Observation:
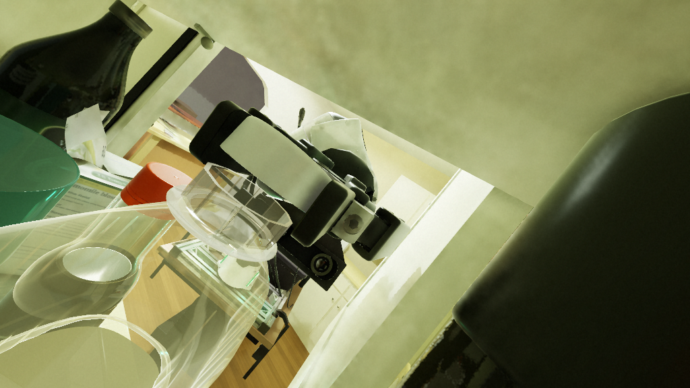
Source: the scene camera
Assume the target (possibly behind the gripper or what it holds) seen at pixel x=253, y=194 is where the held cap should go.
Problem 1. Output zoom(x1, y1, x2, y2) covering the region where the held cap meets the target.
zoom(170, 70, 350, 250)
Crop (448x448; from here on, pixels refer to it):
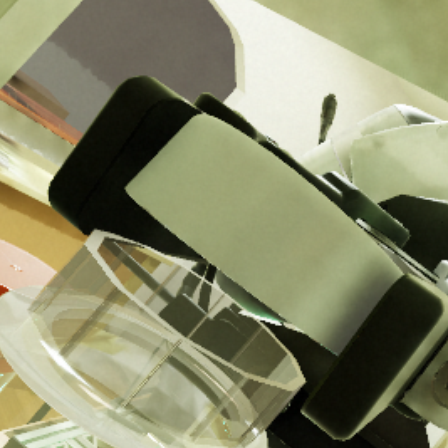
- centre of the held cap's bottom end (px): x=254, y=285
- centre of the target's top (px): x=208, y=310
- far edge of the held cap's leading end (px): x=256, y=280
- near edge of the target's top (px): x=180, y=338
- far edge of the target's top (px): x=225, y=293
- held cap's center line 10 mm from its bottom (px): x=298, y=234
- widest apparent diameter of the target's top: 262 px
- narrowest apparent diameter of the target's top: 63 px
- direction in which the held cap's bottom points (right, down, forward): [-0.61, 0.78, -0.14]
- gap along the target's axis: 6.6 mm
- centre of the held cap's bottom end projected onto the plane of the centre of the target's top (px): x=224, y=320
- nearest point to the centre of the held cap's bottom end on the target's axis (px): x=238, y=275

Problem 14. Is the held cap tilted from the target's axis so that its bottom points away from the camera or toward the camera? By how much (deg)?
toward, 6.3°

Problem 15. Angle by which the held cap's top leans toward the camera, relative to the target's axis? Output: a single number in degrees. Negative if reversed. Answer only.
-6.3
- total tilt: 6.3°
